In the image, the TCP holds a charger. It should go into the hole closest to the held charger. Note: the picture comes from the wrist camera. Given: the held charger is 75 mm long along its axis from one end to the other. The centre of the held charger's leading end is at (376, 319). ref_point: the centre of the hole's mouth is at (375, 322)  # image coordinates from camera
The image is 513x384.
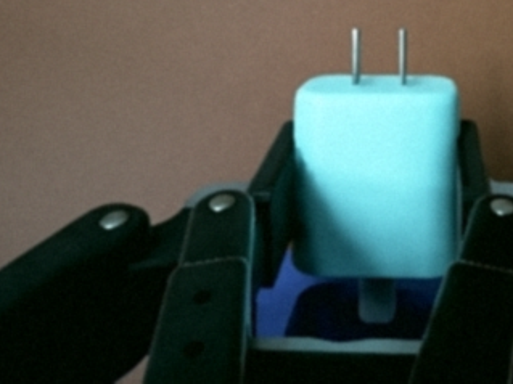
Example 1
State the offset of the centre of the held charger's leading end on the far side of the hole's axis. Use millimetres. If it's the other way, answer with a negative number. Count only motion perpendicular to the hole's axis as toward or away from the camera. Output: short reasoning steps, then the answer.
Leading end at (376, 319), hole at (375, 322)
Gap along the axis ≈ 0.5 mm
Pushed straight in, it lands at (376, 321)
Its miss has a component of 0.7 px away from the camera
Scale that way ≈ 2.52 px/mm
Offset = 0.7 / 2.52 = 0.3 mm
Answer: 0.3

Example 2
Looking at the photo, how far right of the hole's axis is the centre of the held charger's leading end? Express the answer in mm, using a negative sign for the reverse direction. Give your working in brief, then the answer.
Leading end at (376, 319), hole at (375, 322)
Gap along the axis ≈ 0.5 mm
Pushed straight in, it lands at (376, 321)
Its miss has a component of 0.7 px right
Scale that way ≈ 3.86 px/mm
Offset = 0.7 / 3.86 = 0.2 mm
Answer: 0.2

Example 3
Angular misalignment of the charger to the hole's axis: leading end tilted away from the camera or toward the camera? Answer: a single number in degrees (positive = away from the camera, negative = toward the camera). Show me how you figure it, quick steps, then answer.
Leading end at (376, 319)
50 mm back along its center line: (379, 120)
If it were straight, that would be at (393, 123)
The difference has a component of 2.5 px away from the camera
At about 1.11 px/mm, that's 2.5 / 1.11 = 2.3 mm
Its rear end leans asin(2.3 / 50) = 3° that way, so its leading end points toward the camera
Answer: -3

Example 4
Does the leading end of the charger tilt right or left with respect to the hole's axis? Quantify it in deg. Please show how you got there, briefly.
Leading end at (376, 319)
50 mm back along its center line: (379, 120)
If it were straight, that would be at (393, 123)
The difference has a component of 14.9 px left
At about 3.74 px/mm, that's 14.9 / 3.74 = 4.0 mm
Its rear end leans asin(4.0 / 50) = 5° that way, so its leading end points right
Answer: Right, 5°
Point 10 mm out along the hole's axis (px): (379, 282)
